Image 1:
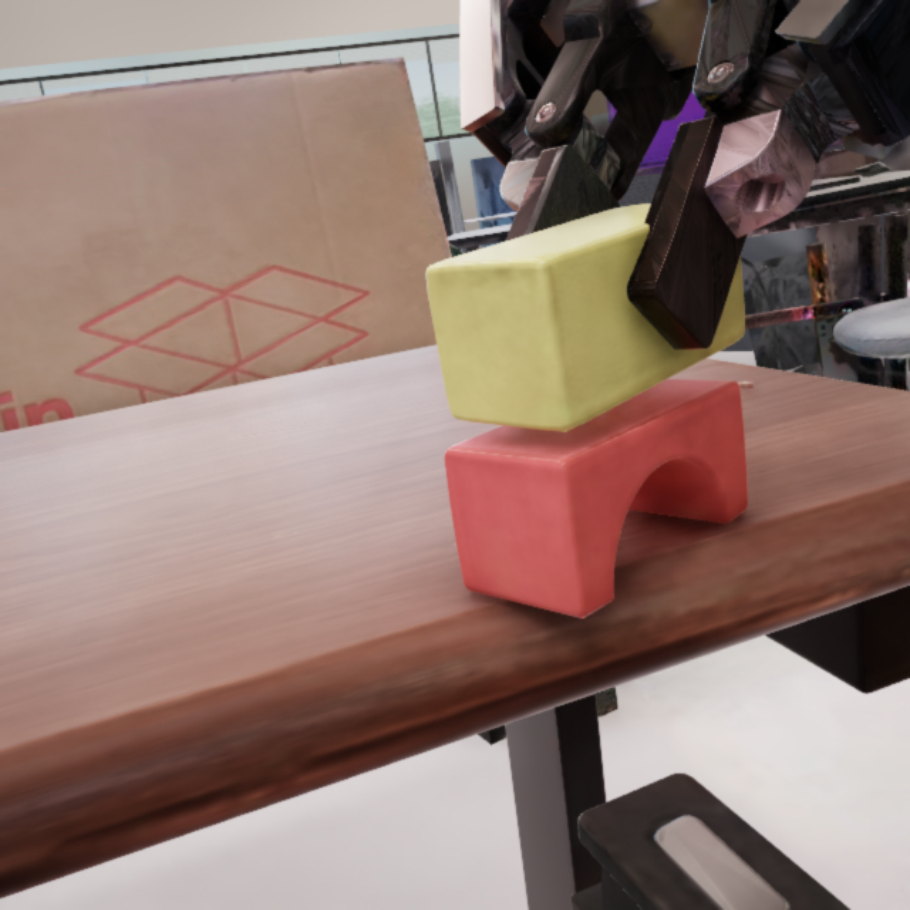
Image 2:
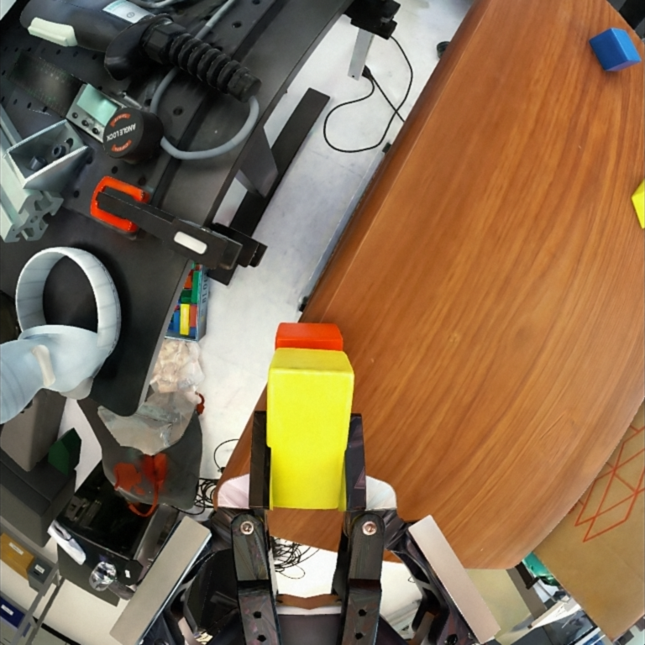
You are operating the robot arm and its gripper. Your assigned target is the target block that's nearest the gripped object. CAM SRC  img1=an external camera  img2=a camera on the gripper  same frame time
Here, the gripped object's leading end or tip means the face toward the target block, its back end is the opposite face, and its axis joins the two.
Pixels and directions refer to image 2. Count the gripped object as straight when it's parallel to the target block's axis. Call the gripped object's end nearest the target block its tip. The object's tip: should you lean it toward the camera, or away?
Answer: toward
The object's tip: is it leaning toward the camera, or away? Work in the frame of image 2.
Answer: away
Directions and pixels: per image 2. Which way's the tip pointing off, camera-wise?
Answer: Away from the camera.
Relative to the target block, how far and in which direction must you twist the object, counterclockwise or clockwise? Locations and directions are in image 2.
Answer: Twist it 2° counterclockwise.
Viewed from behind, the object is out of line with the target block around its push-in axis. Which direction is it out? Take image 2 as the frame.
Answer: Clockwise
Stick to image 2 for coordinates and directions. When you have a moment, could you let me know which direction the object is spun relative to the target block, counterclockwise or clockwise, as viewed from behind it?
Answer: Clockwise
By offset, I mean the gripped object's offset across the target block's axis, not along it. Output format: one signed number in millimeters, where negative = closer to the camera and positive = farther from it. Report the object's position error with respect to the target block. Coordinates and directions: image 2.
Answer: 3.1
